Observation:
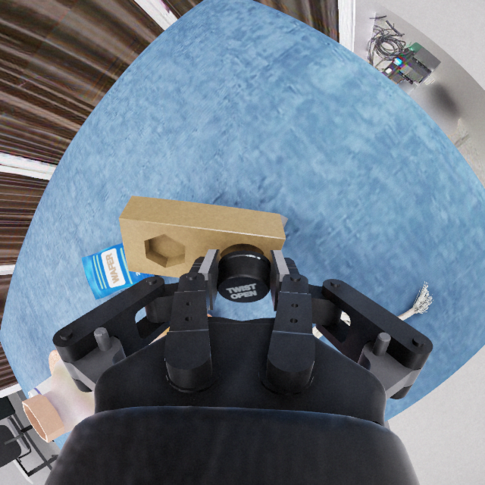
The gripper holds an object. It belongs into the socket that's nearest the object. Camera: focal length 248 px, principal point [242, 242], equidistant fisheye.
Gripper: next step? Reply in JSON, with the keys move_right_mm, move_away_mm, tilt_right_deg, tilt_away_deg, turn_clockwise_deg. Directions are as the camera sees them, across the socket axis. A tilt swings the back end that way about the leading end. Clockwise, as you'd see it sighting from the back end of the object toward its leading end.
{"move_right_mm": -1.5, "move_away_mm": 13.7, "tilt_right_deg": 4, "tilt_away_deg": -6, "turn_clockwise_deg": 0}
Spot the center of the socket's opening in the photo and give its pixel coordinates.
[242, 261]
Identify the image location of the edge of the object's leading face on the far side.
[245, 281]
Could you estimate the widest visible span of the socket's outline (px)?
47 px
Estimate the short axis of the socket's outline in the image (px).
33 px
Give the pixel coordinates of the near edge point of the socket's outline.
[241, 243]
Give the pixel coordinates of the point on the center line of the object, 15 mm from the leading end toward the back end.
[244, 288]
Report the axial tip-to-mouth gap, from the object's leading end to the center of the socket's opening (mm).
19 mm
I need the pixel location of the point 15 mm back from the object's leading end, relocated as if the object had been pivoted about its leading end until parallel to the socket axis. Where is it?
[245, 286]
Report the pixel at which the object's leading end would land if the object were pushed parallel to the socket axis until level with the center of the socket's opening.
[243, 246]
